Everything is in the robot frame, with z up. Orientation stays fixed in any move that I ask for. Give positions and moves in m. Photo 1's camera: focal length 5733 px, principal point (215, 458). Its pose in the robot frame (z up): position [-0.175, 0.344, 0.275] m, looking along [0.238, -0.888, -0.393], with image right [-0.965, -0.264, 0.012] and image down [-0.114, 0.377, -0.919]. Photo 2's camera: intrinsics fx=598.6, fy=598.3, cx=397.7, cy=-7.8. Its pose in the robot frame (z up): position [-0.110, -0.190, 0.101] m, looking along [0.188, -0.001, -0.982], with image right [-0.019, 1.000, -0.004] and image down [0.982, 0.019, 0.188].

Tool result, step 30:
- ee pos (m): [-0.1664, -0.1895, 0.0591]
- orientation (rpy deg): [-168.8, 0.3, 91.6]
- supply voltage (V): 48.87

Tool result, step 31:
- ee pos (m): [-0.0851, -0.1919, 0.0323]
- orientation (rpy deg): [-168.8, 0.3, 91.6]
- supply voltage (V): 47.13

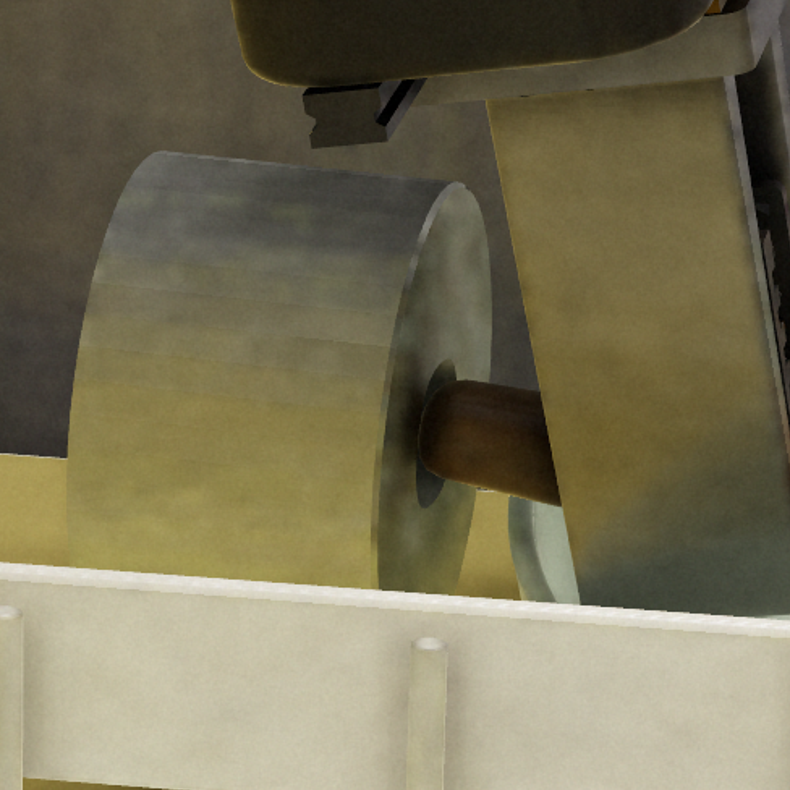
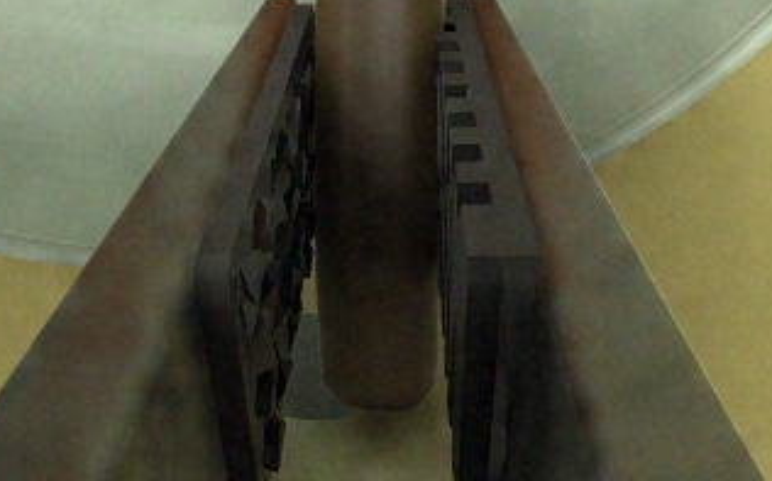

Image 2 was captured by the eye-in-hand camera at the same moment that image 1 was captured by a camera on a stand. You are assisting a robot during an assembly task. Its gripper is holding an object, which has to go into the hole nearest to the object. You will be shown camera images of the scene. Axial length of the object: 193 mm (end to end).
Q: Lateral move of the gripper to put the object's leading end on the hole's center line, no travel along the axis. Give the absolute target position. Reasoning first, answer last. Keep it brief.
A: Now at [-0.0851, -0.1919, 0.0323]
Move by [0.0000, -0.0084, -0.0046]
x: -0.0851 + 0.0000 = -0.0851
y: -0.1919 - 0.0084 = -0.2003
z: 0.0323 - 0.0046 = 0.0277
Final answer: [-0.0851, -0.2003, 0.0277]

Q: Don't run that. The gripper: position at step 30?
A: [-0.1664, -0.1895, 0.0591]

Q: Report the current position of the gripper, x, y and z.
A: [-0.0851, -0.1919, 0.0323]

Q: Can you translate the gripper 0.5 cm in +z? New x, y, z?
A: [-0.0851, -0.1919, 0.0373]
